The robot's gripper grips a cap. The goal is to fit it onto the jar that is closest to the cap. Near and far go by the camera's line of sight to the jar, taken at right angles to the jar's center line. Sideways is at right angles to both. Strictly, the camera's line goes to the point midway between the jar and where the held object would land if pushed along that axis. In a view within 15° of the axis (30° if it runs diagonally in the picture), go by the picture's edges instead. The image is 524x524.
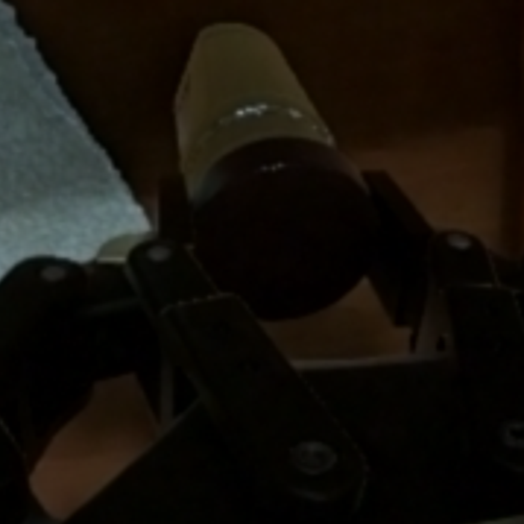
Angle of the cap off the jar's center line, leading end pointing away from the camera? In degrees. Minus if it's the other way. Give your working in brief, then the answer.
Leading end at [277, 218]
10 mm back along its center line: [284, 244]
If it were straight, that would be at [285, 242]
The difference has a component of 2.0 px away from the camera
At about 3.65 px/mm, that's 2.0 / 3.65 = 0.5 mm
Its rear end leans asin(0.5 / 10) = 3° that way, so its leading end points toward the camera
Final answer: -3
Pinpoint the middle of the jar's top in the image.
[271, 201]
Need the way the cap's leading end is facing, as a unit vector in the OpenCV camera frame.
[0.00, -0.51, 0.86]
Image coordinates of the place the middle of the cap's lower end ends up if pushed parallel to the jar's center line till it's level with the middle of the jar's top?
[270, 198]
